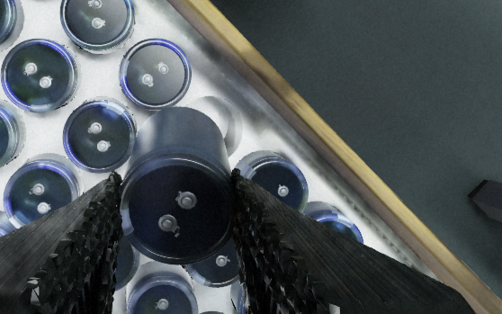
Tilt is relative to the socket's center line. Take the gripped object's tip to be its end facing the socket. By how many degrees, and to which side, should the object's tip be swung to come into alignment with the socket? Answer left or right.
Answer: 8 degrees, left
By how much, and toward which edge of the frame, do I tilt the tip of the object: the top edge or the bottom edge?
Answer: 13° toward the bottom edge
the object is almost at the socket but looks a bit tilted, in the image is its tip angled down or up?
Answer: its tip is angled up.
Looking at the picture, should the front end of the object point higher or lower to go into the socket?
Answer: lower
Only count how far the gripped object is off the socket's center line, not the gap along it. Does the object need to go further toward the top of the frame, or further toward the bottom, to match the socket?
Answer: Further toward the bottom
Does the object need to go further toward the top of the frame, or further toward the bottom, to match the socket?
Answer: Further toward the bottom
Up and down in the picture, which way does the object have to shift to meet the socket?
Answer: Down
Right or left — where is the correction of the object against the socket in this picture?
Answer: Right
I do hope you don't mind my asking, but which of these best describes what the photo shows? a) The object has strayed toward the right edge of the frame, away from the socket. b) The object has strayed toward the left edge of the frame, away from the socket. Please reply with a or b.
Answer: b
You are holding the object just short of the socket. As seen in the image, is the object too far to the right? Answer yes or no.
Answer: No
